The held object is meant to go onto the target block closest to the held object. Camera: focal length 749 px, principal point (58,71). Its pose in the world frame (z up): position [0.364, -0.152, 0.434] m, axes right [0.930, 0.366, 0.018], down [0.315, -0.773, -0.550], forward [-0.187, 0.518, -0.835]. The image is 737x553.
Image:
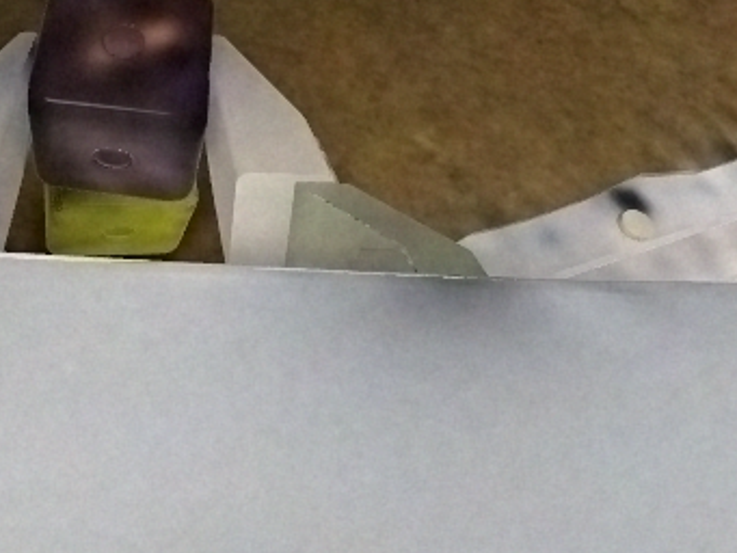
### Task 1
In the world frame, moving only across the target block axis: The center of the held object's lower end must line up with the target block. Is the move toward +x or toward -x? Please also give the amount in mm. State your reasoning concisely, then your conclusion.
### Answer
Move to the right ≈ -0.3 mm, along [0.98, 0.17, 0.00]
Move further from the camera ≈ -0.1 mm, along [-0.17, 0.98, 0.00]
x: -0.3 × 0.98 + -0.1 × -0.17 = -0.3 mm
Answer: -x, 0.3 mm

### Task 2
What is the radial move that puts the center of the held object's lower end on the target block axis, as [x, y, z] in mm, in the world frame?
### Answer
[-0.3, -0.2, 0.0]

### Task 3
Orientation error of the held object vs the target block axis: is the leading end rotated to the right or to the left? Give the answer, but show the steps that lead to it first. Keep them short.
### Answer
Leading end at (120,132)
30 mm back along its center line: (123,56)
If it were straight, that would be at (133,63)
The difference has a component of 10.9 px to the left
At about 4.85 px/mm, that's 10.9 / 4.85 = 2.2 mm
Its back end leans asin(2.2 / 30) = 4° that way, so its leading end points to the right
Answer: Right

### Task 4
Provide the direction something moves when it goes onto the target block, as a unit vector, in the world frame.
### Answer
[0.00, 0.00, -1.00]

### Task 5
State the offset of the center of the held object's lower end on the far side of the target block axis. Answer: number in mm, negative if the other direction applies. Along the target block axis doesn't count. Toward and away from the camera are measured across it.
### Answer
0.1

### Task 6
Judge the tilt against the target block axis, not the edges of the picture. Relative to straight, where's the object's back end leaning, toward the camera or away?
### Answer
It's leaning away from the camera.

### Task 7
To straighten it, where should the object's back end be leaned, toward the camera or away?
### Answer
It should be leaned toward the camera.

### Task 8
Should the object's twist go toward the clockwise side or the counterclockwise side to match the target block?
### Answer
counterclockwise

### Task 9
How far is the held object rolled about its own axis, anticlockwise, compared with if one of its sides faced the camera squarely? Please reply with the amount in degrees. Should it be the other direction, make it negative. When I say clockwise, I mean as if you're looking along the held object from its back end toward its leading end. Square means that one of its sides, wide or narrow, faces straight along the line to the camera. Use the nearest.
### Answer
-5

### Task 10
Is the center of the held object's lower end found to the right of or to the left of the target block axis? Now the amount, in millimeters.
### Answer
Right, 0.3 mm

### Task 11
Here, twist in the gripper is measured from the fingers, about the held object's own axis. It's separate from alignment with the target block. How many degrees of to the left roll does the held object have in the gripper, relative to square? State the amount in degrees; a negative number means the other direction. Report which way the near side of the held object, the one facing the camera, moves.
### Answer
5
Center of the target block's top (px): (118,137)
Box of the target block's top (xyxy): [46, 77, 197, 204]
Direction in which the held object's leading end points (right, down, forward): [0.05, 0.59, 0.80]
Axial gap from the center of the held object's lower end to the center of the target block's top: 2.3 mm
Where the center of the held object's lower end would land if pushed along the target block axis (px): (119,137)
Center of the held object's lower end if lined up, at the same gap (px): (119,133)
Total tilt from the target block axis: 5°
